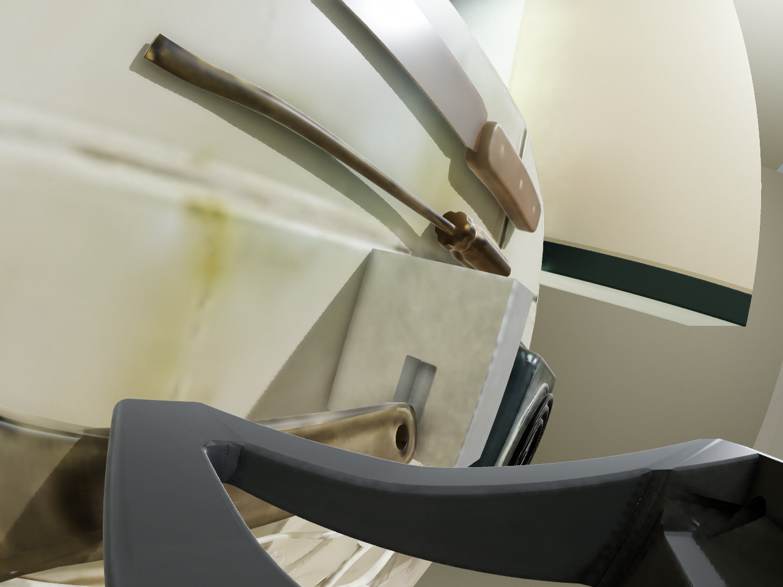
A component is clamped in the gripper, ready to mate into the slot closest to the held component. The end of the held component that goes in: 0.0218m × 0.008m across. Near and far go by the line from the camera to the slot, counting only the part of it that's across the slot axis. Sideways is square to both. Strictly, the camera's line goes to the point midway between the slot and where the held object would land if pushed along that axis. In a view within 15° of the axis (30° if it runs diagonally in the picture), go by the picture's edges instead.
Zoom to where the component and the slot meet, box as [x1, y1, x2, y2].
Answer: [290, 290, 530, 530]
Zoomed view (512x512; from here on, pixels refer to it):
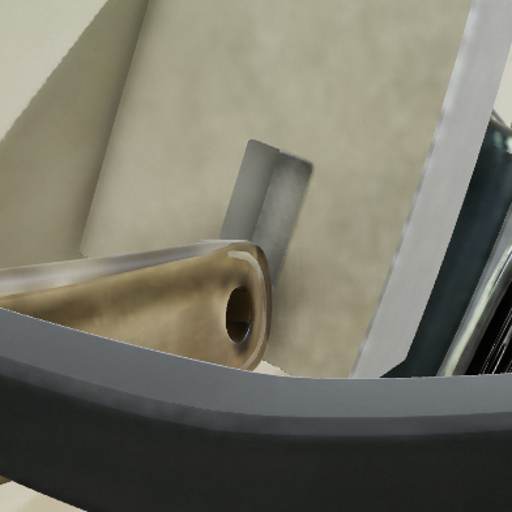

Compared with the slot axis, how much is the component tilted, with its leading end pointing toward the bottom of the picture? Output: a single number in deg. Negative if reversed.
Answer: 1

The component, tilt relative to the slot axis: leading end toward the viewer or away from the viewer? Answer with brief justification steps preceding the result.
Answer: If it were straight, the component would be seen about 33° from end-on
It's seen about 27° from end-on
Its back end leans 33 - 27 = 6° toward the viewer, so its leading end points away from the viewer
Answer: Away

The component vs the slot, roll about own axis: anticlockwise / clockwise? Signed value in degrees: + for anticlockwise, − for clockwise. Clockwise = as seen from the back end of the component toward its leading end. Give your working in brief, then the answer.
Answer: Across its leading end, its midline runs from [252, 338] to [252, 261]
Matched to the slot, that would run from [239, 335] to [265, 265]
So it's rolled about 21° anticlockwise
Answer: 21

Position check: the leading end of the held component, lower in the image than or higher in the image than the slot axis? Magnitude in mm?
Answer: Lower, 12.6 mm

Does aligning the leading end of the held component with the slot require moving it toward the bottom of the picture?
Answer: No

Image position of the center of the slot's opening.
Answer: [258, 224]

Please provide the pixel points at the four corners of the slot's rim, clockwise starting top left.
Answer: [249, 137], [315, 163], [266, 310], [205, 278]

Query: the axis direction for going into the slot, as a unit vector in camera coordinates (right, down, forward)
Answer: [0.56, 0.16, 0.81]

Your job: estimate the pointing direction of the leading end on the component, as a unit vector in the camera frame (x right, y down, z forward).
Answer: [0.47, 0.21, 0.86]

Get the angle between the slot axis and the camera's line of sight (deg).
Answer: 31°

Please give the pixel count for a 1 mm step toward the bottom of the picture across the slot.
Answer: 5.7

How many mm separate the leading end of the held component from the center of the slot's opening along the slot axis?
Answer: 5.8 mm

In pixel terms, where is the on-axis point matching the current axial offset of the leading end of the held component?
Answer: [240, 226]

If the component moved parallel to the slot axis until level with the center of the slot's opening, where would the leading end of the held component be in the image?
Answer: [269, 295]

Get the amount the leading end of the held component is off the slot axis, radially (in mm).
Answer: 12.7 mm
